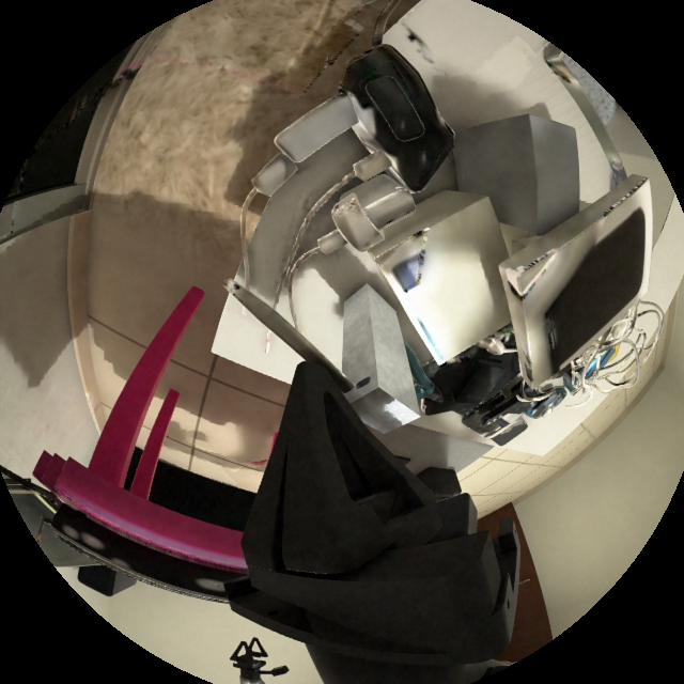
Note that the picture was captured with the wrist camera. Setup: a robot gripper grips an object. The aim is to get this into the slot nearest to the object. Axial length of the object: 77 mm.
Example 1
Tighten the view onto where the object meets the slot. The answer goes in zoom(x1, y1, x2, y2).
zoom(290, 320, 400, 430)
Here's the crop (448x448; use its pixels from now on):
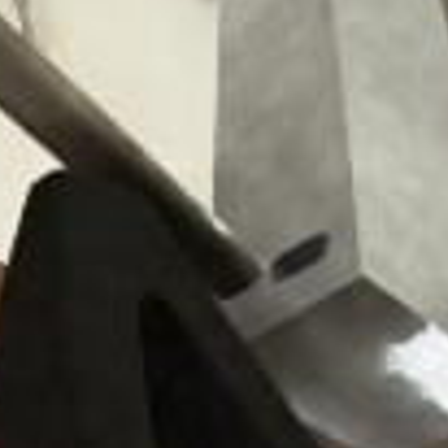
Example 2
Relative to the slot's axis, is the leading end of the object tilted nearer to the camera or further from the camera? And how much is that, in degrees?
nearer, 14 deg
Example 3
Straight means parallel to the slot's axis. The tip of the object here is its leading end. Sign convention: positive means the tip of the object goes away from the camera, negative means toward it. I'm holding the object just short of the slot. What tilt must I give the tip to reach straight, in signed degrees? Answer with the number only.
14
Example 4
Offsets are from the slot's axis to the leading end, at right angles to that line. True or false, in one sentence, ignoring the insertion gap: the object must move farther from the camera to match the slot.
False, it must not move farther from the camera.
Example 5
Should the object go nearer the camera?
Yes
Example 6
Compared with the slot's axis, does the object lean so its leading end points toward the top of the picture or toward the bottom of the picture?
down
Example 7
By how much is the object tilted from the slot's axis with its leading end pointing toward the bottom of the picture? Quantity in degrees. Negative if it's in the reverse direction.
6
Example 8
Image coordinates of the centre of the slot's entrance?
(299, 257)
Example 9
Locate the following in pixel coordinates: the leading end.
(248, 288)
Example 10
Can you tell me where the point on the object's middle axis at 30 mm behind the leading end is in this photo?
(51, 120)
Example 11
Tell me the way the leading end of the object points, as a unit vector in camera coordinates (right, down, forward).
[0.73, 0.66, 0.20]
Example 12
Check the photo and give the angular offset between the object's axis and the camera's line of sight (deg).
70 deg
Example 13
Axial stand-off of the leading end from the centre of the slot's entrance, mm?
2.2 mm
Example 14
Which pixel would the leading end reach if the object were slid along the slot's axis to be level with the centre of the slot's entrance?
(261, 297)
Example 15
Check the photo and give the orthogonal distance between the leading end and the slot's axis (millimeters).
6.6 mm
